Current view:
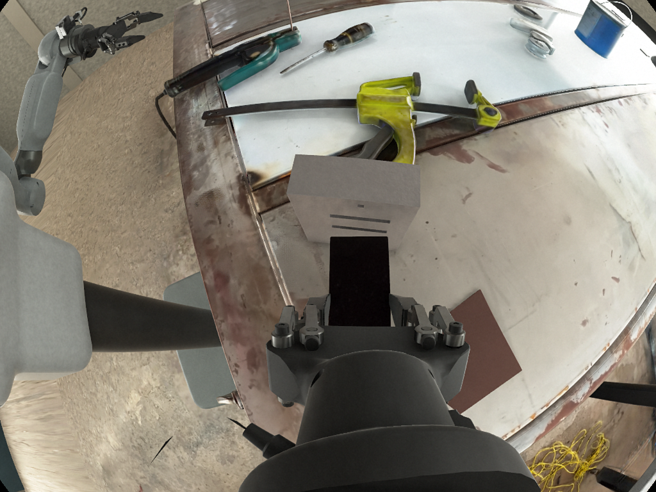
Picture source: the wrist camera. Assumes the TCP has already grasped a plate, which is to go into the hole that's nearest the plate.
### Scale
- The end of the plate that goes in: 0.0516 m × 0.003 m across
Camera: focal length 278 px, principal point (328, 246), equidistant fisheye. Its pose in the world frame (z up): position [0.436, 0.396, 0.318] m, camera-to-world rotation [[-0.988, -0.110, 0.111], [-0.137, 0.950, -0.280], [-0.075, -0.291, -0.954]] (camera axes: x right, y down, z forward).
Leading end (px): (359, 236)
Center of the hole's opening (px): (359, 218)
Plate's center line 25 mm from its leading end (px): (359, 264)
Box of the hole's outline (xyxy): [328, 214, 391, 223]
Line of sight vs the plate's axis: 70 deg
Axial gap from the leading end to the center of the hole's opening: 16.4 mm
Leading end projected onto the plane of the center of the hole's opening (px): (360, 219)
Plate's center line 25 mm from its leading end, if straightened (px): (356, 264)

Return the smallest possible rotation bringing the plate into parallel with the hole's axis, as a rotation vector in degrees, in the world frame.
[-1, 0, -7]

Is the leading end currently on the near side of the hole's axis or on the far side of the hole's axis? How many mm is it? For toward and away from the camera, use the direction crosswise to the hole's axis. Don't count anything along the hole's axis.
Hard to tell from this view: probably between 1.0 mm to the near side and 10.0 mm to the far side. A closer look or another angle would help.

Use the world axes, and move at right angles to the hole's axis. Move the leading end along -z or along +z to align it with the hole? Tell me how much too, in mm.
Hard to tell from this view: probably between 6.0 mm -z and 4.0 mm +z. A closer look or another angle would help.

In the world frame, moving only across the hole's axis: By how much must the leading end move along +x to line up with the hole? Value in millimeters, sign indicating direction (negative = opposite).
1.0

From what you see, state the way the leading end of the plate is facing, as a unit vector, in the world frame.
[0.12, -0.99, -0.02]

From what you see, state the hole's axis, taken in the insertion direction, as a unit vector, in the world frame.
[0.00, -1.00, 0.00]

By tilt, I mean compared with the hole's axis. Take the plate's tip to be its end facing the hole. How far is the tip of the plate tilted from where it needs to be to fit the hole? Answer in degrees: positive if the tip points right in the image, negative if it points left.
-7°

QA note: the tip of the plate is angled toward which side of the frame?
Left

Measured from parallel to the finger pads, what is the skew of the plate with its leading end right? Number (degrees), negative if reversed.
0

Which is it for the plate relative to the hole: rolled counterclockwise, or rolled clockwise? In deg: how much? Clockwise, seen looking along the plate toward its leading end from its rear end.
0 deg
